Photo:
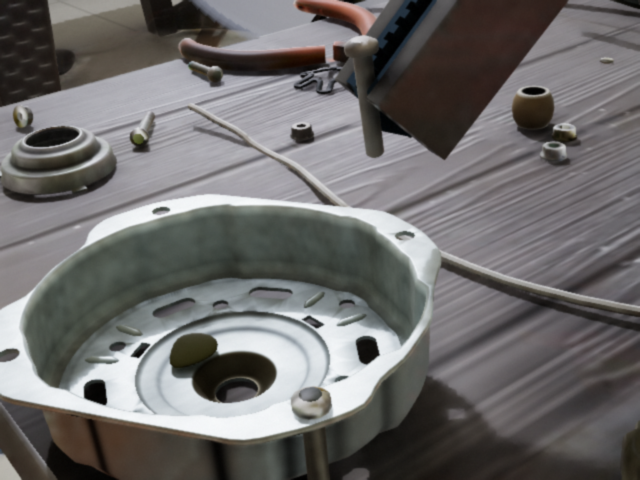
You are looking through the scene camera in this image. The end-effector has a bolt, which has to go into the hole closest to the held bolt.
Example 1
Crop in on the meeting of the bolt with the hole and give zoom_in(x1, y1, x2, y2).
zoom_in(240, 10, 530, 300)
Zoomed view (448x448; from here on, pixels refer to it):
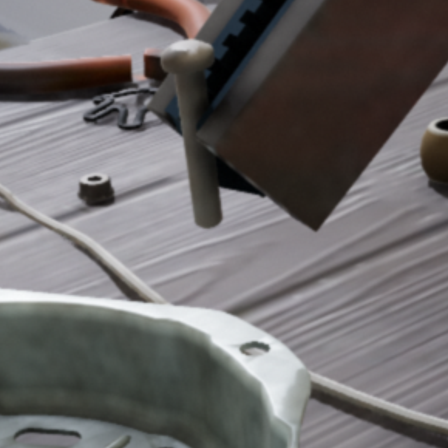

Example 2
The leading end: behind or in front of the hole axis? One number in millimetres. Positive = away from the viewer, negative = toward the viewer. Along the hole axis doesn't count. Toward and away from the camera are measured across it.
1

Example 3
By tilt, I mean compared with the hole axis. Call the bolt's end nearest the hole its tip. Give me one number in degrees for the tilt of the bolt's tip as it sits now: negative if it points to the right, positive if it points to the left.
-4°

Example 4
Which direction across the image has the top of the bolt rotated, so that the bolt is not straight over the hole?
Left

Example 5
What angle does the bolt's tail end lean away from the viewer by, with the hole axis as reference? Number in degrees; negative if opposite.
-4

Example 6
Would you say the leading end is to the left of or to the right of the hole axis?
Left
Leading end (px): (209, 223)
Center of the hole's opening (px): (254, 348)
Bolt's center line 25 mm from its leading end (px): (188, 62)
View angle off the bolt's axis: 63°
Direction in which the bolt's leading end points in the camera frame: [0.15, 0.84, 0.53]
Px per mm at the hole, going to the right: 6.6
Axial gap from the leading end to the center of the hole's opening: 21 mm
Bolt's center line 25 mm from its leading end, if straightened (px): (201, 57)
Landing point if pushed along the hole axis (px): (214, 348)
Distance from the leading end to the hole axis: 6 mm
